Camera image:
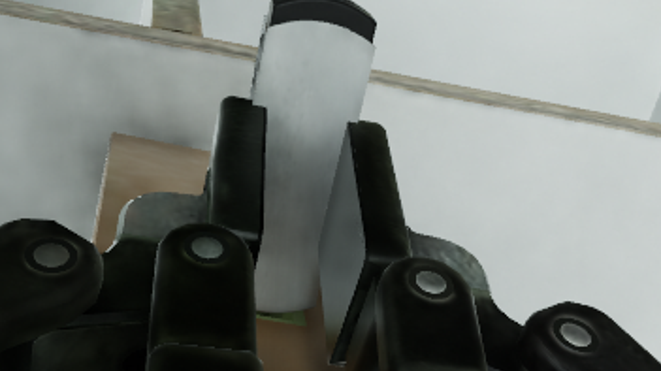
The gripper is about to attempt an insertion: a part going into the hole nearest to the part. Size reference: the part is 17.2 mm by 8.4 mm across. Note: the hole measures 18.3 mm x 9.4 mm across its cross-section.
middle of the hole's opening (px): [241, 299]
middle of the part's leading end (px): [262, 308]
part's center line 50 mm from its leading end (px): [320, 32]
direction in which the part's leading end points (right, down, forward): [-0.19, 0.90, 0.39]
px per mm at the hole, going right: 5.6
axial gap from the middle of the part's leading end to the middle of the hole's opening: 0 mm
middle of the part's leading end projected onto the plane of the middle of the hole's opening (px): [261, 310]
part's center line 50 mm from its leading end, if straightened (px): [336, 37]
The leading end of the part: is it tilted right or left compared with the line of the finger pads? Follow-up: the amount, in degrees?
0°
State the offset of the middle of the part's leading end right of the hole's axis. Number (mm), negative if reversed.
4
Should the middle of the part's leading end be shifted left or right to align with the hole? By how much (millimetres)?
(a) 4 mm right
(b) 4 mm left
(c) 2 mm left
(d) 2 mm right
b
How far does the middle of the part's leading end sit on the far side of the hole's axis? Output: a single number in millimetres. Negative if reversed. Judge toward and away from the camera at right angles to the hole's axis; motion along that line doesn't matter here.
-2
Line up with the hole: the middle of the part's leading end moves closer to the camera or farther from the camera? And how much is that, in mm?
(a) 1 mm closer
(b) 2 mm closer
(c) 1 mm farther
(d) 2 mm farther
d
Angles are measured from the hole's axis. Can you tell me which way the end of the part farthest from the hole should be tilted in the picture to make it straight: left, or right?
Right
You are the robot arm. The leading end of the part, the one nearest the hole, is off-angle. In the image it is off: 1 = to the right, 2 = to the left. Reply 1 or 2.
1
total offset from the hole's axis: 4 mm
